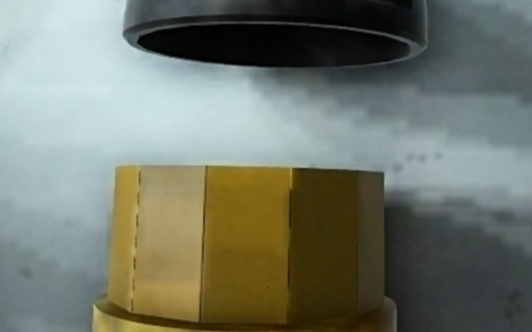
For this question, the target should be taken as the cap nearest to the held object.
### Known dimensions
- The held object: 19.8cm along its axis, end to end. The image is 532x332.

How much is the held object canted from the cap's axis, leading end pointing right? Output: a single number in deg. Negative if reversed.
0

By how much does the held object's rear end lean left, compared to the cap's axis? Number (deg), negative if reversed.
0

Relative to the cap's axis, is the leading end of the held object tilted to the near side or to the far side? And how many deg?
far side, 3°

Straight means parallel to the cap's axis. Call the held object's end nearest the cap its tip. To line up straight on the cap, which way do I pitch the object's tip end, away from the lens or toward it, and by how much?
Toward the lens, 3°
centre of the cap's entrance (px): (275, 49)
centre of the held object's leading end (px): (251, 169)
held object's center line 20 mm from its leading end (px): (248, 287)
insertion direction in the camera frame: [0.03, -0.99, 0.10]
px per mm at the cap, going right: 5.7
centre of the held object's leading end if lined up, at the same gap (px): (271, 170)
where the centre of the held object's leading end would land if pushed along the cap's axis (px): (255, 51)
